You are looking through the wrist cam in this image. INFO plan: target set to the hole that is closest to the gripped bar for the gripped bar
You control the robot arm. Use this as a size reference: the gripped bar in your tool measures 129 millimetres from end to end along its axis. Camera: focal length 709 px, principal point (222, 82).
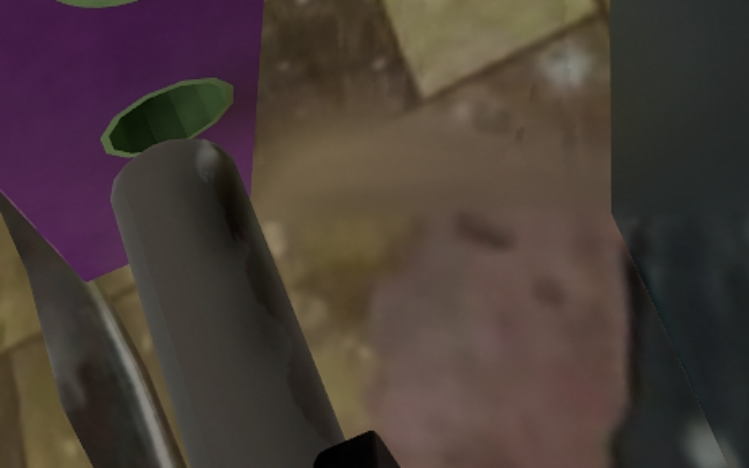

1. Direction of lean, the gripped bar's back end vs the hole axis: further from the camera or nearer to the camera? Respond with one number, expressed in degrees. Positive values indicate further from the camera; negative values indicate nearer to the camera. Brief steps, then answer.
If it were straight, the gripped bar would be seen about 68° from end-on
It's seen about 68° from end-on
Its back end leans 68 - 68 = 0°
=> 0
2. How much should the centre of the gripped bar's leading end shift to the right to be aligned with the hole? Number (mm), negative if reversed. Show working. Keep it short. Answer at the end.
Leading end at (162, 150), hole at (169, 119)
Gap along the axis ≈ 5.3 mm
Pushed straight in, it lands at (149, 121)
Its miss has a component of 18.7 px to the left
Scale that way ≈ 6.27 px/mm
Offset = 18.7 / 6.27 = 3.0 mm
=> 3.0
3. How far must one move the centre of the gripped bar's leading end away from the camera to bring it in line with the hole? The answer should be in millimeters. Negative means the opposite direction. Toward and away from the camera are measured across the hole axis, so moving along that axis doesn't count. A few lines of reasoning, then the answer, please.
Leading end at (162, 150), hole at (169, 119)
Gap along the axis ≈ 5.3 mm
Pushed straight in, it lands at (149, 121)
Its miss has a component of 6.5 px nearer to the camera
Scale that way ≈ 2.55 px/mm
Offset = 6.5 / 2.55 = 2.5 mm
=> 2.5
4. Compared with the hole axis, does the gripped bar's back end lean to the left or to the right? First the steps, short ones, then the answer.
Leading end at (162, 150)
30 mm back along its center line: (228, 341)
If it were straight, that would be at (241, 336)
The difference has a component of 14.5 px to the left
At about 7.35 px/mm, that's 14.5 / 7.35 = 2.0 mm
Its back end leans asin(2.0 / 30) = 4° that way, so its leading end points to the right
=> Left
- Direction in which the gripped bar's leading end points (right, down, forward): [-0.34, -0.83, 0.43]
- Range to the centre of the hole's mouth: 11.5 cm
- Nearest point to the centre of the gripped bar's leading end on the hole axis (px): (181, 147)
